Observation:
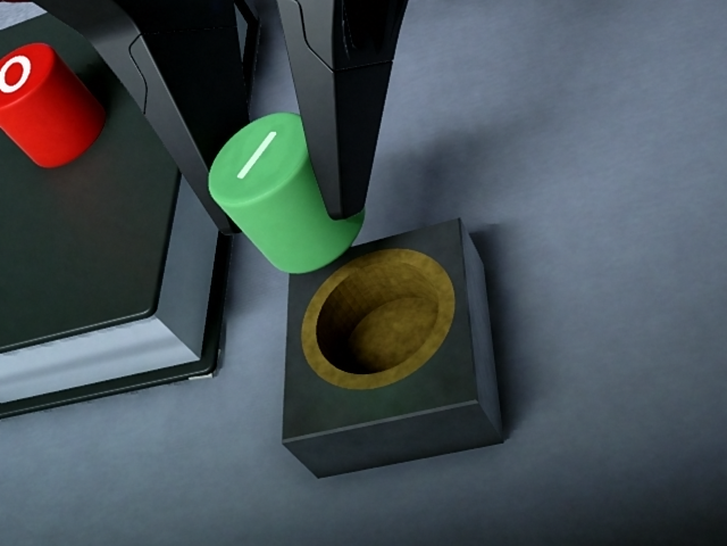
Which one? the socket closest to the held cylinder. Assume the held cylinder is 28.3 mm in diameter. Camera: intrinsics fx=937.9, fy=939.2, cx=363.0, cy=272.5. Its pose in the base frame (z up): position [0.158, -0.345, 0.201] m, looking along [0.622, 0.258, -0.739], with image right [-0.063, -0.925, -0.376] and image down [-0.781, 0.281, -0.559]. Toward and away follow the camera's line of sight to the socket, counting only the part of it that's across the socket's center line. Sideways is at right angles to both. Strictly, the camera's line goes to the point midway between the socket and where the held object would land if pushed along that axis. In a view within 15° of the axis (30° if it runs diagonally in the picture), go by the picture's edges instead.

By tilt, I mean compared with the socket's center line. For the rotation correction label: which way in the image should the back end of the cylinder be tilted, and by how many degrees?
Right, 3°
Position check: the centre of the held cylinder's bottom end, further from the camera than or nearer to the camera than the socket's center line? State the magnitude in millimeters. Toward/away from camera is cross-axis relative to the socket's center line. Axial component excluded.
22 mm further
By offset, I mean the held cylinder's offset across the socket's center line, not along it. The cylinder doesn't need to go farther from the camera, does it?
No, it doesn't.
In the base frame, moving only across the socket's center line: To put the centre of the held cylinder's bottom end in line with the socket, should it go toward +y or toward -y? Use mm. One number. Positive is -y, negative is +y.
8
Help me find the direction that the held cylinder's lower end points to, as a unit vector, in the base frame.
[-0.05, -0.08, -1.00]
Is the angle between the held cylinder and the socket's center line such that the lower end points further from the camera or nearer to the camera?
Nearer
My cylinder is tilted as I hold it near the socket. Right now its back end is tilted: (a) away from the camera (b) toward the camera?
a
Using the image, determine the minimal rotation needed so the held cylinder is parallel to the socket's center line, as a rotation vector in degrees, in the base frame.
[5, -3, 0]
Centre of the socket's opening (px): (376, 315)
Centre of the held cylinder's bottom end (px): (317, 229)
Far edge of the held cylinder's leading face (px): (298, 201)
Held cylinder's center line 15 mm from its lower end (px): (286, 191)
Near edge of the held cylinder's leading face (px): (338, 260)
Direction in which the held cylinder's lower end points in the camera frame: [0.46, 0.57, 0.68]
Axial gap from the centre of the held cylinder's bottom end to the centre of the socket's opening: 15 mm
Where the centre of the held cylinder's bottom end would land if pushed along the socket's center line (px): (341, 263)
